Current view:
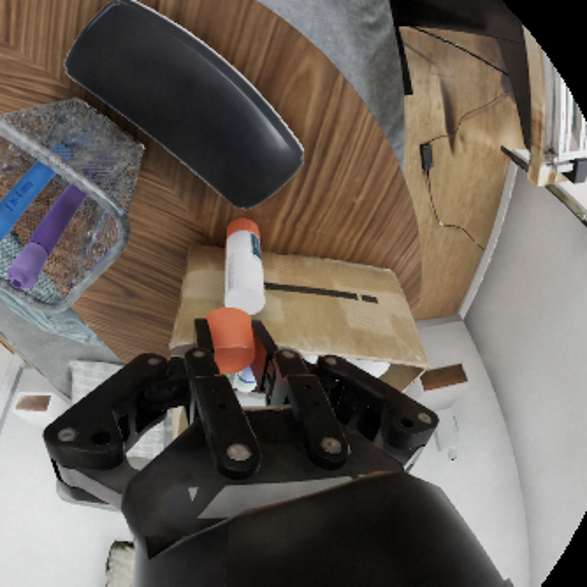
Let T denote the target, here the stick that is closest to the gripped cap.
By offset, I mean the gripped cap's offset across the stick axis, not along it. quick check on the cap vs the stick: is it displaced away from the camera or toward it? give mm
toward the camera, 12.4 mm
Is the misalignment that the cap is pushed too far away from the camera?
No
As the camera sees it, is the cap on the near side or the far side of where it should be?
the near side
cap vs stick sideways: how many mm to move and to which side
10.4 mm, right
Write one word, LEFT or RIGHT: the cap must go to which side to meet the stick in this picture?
RIGHT
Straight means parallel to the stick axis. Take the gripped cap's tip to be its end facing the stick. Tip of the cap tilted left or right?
Left
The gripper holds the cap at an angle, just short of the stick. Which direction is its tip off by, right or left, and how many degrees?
Left, 6 degrees
